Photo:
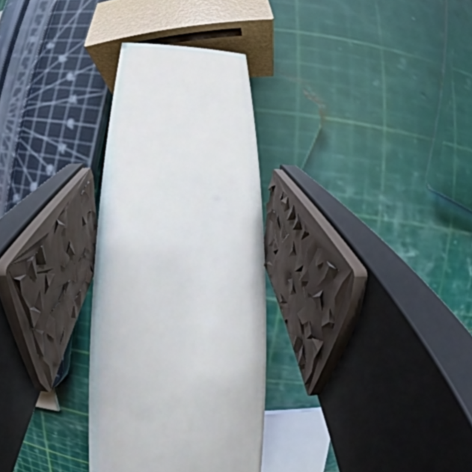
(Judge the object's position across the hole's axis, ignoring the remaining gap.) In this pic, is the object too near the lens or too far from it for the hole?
Too near
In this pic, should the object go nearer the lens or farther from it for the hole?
Farther
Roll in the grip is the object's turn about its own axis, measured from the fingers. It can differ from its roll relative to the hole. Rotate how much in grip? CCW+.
+6°
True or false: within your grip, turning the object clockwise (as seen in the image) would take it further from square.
True
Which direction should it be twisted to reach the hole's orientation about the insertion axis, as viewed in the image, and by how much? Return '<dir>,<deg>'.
counterclockwise,17
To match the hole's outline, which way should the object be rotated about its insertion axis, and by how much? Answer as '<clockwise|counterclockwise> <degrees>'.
counterclockwise 17
